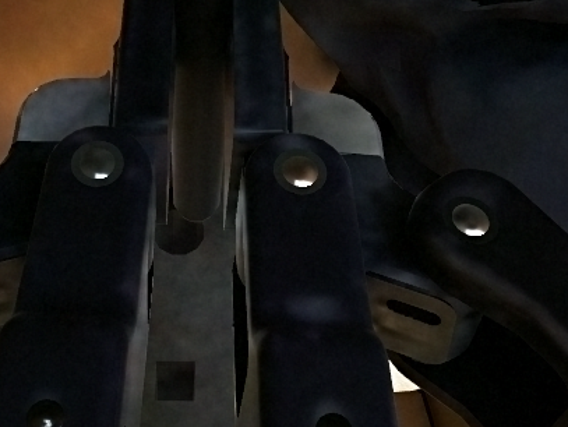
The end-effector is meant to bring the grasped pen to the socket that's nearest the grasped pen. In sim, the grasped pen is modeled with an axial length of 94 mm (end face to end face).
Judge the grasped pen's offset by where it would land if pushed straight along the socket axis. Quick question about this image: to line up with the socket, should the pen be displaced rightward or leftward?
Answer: It should be displaced leftward.

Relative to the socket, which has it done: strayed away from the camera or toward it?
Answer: away

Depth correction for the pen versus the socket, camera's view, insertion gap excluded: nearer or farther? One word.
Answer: nearer

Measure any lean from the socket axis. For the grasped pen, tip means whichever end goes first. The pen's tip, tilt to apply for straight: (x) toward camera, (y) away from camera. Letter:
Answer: x
